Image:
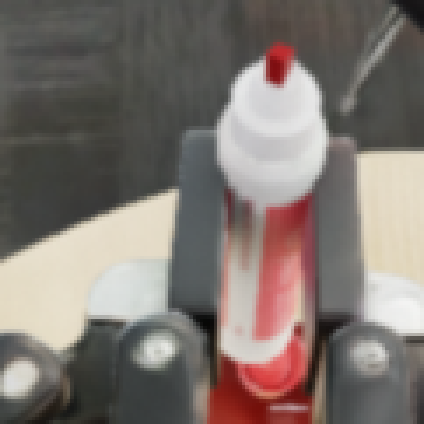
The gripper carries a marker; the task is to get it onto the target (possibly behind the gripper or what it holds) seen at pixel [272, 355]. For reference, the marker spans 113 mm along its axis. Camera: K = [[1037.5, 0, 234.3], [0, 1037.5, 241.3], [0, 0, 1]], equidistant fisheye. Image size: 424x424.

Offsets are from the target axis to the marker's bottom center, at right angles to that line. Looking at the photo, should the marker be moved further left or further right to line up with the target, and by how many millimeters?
Further right, 6 mm

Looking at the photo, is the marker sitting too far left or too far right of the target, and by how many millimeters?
Too far left, 6 mm

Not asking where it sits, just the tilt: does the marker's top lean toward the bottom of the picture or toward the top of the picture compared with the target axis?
up

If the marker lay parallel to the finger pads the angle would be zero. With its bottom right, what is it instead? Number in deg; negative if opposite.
0

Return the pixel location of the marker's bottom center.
[252, 328]

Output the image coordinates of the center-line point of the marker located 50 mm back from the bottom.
[261, 239]

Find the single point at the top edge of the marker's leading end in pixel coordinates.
[252, 291]

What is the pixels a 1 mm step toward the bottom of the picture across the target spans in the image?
3.7

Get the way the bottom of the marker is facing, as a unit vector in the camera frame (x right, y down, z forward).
[-0.02, 0.41, 0.91]

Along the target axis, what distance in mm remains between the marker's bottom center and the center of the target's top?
Can't tell exactly from nearly end-on: about 12 to 41 mm. A look from the side would help.

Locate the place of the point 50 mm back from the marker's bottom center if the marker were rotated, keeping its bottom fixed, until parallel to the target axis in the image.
[259, 271]

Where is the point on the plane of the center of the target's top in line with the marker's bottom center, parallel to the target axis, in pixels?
[248, 356]
